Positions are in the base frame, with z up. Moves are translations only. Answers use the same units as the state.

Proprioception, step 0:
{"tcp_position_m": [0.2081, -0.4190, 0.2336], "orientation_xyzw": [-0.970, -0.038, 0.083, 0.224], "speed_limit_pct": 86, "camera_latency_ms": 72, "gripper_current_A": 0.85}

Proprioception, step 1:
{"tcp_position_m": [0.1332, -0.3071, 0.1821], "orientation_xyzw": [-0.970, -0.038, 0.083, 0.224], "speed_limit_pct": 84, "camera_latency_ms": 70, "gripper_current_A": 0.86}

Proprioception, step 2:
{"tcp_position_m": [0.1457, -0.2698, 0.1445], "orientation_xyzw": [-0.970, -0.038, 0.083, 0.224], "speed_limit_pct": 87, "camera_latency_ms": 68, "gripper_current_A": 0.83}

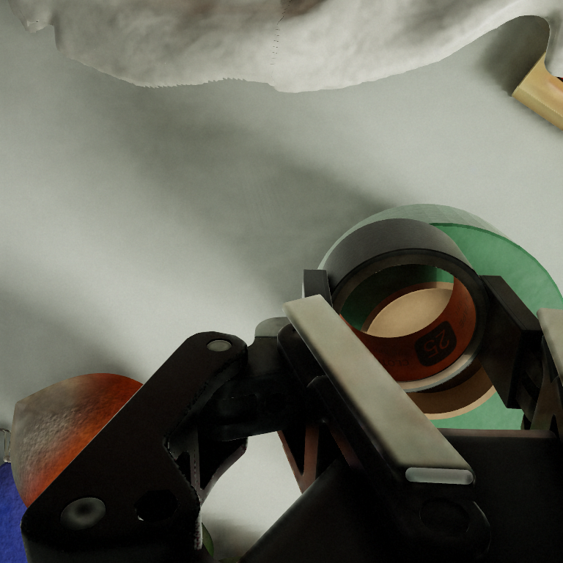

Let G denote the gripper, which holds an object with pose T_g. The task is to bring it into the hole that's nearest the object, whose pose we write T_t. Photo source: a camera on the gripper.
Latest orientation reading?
[-0.970, -0.038, 0.083, 0.224]

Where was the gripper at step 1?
[0.1332, -0.3071, 0.1821]

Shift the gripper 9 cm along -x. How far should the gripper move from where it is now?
[-0.0900, 0.0000, 0.0000]
